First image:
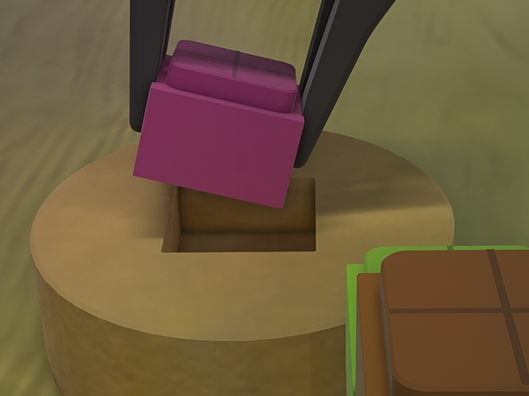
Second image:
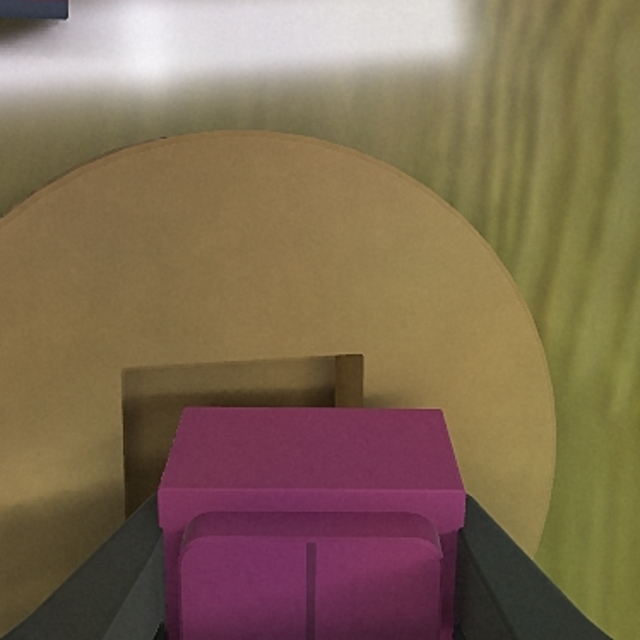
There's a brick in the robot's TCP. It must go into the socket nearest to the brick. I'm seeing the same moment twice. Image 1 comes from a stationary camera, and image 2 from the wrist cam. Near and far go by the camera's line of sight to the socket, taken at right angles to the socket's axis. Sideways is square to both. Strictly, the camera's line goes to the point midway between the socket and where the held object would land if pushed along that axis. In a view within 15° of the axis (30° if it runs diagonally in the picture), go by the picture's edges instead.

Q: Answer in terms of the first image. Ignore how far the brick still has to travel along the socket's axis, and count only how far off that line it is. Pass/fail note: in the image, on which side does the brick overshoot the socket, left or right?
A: Left
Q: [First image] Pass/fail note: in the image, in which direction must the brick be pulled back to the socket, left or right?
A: Right
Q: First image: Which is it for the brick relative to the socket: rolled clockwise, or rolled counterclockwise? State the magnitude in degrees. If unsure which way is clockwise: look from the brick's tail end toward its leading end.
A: Counterclockwise, 0.5 deg
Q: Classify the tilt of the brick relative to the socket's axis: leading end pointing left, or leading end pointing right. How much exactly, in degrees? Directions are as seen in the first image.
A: Left, 15.4 deg
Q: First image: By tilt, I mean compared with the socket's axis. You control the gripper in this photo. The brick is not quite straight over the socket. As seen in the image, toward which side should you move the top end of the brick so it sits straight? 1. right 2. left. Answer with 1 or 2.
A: 2
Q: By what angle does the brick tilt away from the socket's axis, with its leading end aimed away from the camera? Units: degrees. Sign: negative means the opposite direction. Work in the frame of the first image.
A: -8.9
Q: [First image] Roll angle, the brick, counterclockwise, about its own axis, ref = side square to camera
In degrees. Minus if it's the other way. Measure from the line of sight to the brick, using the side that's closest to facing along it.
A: 1.0
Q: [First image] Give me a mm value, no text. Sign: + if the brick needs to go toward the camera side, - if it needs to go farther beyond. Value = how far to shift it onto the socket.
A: 3.6
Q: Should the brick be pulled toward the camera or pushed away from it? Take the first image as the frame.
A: pulled
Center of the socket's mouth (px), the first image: (242, 213)
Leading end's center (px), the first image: (211, 168)
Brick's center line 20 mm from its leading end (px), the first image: (231, 82)
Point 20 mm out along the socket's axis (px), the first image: (238, 132)
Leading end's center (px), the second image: (312, 521)
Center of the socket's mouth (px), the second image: (247, 478)
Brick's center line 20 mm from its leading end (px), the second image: (310, 625)
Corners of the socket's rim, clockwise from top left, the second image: (120, 367), (363, 353), (362, 578), (127, 608)
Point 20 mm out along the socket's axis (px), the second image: (279, 536)
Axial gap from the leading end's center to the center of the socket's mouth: 9.6 mm
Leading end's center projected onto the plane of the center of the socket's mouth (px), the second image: (294, 495)
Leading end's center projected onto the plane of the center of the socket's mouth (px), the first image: (213, 206)
